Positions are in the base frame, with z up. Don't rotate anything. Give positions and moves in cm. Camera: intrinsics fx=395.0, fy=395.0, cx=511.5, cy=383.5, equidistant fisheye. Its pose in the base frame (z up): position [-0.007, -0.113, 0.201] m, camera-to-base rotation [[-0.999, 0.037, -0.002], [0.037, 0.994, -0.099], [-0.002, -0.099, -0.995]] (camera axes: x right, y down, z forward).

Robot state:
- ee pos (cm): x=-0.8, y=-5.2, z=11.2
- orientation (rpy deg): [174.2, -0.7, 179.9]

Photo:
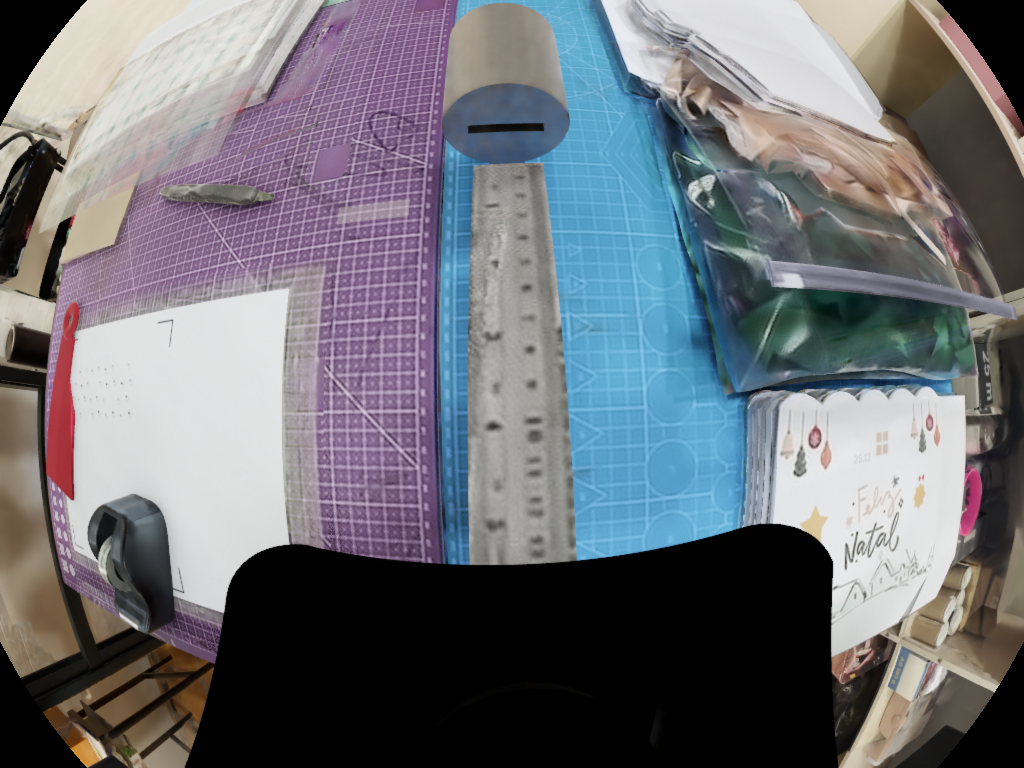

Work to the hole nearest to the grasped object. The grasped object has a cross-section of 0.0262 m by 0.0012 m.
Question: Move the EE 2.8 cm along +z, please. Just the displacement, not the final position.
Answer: x=0.0, y=0.0, z=2.8
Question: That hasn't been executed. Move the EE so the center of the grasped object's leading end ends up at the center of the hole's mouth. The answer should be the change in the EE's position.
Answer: x=0.0, y=-1.6, z=0.4
